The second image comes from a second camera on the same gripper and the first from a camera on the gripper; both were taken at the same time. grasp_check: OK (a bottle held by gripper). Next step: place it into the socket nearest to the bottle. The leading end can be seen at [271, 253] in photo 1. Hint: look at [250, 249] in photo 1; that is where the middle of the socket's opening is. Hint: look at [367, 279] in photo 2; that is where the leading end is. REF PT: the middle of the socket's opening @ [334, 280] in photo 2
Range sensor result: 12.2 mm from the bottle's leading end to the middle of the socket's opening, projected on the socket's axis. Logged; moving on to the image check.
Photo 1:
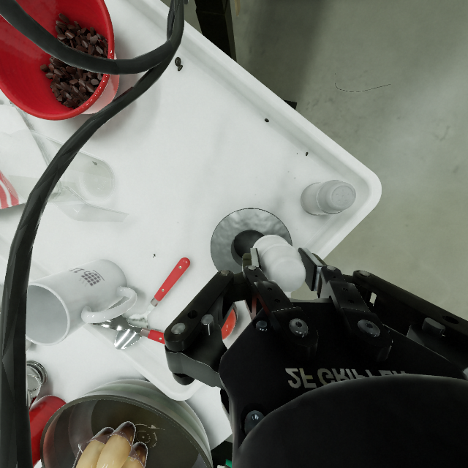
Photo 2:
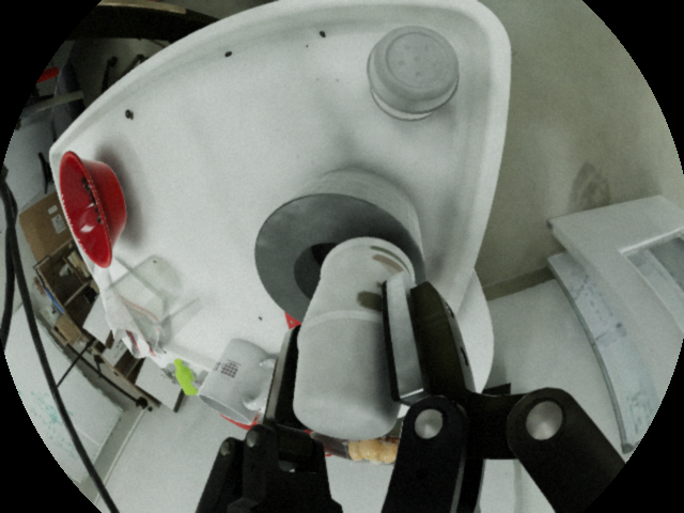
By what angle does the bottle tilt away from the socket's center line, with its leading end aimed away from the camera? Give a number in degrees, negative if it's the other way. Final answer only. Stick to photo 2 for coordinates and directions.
5
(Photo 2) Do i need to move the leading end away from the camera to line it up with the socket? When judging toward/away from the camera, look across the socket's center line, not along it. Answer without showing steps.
Yes
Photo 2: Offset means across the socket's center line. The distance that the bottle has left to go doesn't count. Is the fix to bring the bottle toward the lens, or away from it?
Away from the lens, 16.9 mm.
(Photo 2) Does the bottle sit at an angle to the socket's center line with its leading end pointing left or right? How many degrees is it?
1 deg left
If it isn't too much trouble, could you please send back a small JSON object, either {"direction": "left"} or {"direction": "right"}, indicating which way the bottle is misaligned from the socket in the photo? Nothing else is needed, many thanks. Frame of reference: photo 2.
{"direction": "right"}
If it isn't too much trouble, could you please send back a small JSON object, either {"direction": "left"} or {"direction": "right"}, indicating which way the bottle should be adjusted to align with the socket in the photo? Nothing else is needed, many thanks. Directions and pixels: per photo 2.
{"direction": "left"}
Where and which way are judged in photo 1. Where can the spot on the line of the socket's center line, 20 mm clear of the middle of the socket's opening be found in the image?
[250, 253]
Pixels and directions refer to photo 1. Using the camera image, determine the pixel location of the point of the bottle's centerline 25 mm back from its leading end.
[275, 259]
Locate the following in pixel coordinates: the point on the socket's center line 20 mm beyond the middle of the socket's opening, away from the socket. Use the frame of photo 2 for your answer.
[324, 305]
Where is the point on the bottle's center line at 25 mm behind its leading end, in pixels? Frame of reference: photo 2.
[361, 315]
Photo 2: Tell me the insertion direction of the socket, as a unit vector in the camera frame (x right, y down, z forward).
[0.21, -0.54, 0.82]
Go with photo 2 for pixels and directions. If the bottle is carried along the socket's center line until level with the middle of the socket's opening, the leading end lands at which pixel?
[370, 264]
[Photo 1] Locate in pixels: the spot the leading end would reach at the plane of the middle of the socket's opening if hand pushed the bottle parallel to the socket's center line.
[270, 251]
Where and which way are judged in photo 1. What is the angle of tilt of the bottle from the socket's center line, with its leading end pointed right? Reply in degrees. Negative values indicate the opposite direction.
-5
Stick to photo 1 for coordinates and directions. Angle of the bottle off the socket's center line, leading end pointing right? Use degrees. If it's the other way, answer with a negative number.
-5
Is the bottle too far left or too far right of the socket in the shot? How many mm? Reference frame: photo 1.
Right, 23.1 mm
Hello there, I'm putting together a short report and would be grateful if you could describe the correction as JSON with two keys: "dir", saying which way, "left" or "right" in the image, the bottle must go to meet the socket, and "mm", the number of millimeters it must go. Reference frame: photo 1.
{"dir": "left", "mm": 23.1}
